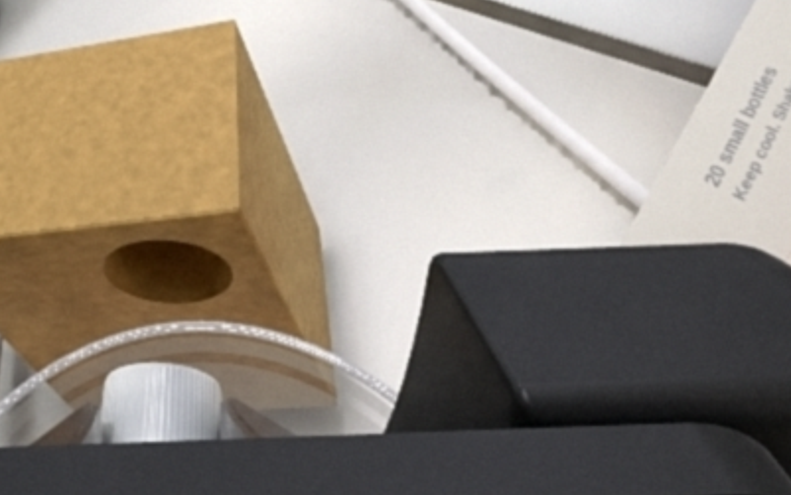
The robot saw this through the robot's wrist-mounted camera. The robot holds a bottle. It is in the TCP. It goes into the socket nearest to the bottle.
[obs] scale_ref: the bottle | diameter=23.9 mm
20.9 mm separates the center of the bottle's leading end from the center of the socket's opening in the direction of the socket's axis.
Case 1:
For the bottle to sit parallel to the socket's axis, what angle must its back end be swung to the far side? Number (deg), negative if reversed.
0
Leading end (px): (162, 384)
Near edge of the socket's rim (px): (168, 240)
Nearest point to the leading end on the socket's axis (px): (162, 388)
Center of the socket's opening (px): (167, 273)

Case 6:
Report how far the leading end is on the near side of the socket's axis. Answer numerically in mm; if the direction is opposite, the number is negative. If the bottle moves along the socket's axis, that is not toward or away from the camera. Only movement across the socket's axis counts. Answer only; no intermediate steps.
+2

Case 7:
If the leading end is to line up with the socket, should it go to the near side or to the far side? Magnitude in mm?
Far side, 2 mm
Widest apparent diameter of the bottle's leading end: 117 px
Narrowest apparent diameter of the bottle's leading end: 45 px
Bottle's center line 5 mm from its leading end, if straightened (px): (161, 415)
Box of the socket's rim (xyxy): [103, 240, 233, 303]
